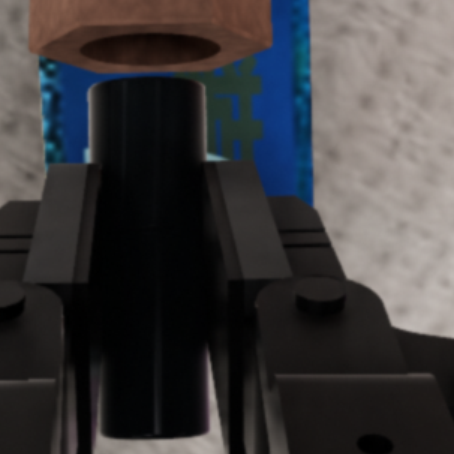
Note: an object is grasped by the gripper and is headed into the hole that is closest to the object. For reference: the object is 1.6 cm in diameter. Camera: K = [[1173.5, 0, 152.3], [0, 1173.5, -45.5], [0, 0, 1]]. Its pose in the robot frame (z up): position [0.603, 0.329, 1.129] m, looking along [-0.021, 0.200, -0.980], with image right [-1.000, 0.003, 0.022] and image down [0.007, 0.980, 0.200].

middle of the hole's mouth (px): (150, 50)
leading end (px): (146, 87)
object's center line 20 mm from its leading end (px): (150, 237)
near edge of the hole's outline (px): (150, 33)
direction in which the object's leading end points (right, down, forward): [-0.02, -0.95, 0.30]
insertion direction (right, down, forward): [-0.01, -0.95, 0.31]
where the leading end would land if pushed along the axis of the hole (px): (146, 46)
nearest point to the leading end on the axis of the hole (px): (150, 90)
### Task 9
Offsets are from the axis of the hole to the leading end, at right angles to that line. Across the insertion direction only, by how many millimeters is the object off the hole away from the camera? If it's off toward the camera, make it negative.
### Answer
-2.5 mm
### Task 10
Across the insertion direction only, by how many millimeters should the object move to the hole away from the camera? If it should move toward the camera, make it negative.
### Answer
+2.5 mm
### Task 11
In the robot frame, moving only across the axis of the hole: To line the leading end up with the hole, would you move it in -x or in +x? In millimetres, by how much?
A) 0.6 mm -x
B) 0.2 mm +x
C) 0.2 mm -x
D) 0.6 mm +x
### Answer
A
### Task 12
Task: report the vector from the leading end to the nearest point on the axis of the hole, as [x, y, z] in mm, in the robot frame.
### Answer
[-0.6, 1.2, -2.2]
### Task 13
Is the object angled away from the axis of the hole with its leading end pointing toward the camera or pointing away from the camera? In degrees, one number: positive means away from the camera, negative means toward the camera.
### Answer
-1
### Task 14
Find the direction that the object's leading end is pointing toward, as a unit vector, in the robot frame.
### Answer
[0.01, -0.88, -0.48]
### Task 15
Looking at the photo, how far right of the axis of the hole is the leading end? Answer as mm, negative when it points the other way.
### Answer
-0.6
